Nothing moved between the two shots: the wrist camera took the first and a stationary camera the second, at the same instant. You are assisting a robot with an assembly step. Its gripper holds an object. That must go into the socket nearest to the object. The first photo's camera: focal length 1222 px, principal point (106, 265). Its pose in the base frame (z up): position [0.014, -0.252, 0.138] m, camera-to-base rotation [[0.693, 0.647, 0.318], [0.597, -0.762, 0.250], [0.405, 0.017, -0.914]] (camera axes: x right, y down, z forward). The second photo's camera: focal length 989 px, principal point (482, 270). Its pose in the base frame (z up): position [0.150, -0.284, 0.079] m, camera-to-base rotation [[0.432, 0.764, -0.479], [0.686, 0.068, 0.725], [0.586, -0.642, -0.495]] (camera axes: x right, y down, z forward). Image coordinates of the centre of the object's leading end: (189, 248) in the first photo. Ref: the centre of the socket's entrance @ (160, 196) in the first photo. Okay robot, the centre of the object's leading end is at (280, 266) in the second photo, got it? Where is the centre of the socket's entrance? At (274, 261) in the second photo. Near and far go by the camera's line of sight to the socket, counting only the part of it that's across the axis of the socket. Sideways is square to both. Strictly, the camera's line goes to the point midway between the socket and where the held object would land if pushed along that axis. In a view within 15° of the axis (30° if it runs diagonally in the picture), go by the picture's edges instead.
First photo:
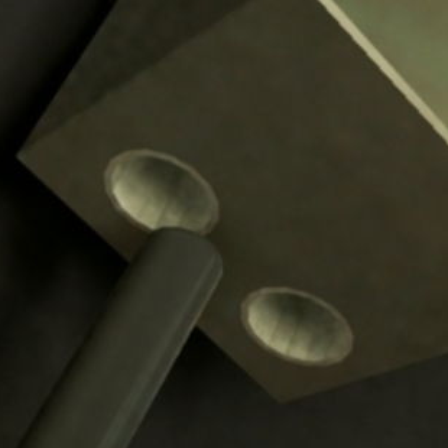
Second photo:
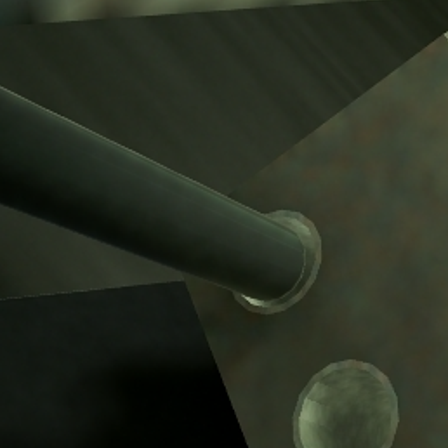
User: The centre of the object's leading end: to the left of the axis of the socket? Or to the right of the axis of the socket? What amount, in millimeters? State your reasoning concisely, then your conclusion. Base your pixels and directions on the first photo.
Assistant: Leading end at (189, 248), socket at (160, 196)
Gap along the axis ≈ 5.9 mm
Pushed straight in, it lands at (204, 217)
Its miss has a component of 48.4 px right
Scale that way ≈ 7.41 px/mm
Offset = 48.4 / 7.41 = 6.5 mm
So: right, 6.5 mm

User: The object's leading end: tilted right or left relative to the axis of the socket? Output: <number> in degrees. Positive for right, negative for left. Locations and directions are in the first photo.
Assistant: +3

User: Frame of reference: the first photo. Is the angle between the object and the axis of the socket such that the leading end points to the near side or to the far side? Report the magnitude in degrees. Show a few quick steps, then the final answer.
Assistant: If it were straight, the object would be seen about 51° from end-on
It's seen about 55° from end-on
Its rear end leans 55 - 51 = 4° to the far side, so its leading end points to the near side
So: near side, 4°

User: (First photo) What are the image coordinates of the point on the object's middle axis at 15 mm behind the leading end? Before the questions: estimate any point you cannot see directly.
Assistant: (140, 333)

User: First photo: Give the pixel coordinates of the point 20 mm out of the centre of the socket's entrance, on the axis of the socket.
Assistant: (104, 303)

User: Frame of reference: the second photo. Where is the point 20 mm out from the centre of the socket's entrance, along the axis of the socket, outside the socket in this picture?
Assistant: (186, 210)

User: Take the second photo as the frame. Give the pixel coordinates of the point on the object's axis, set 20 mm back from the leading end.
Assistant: (175, 221)

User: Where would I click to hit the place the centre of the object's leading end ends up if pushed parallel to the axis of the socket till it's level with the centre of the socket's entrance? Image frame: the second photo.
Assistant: (303, 279)
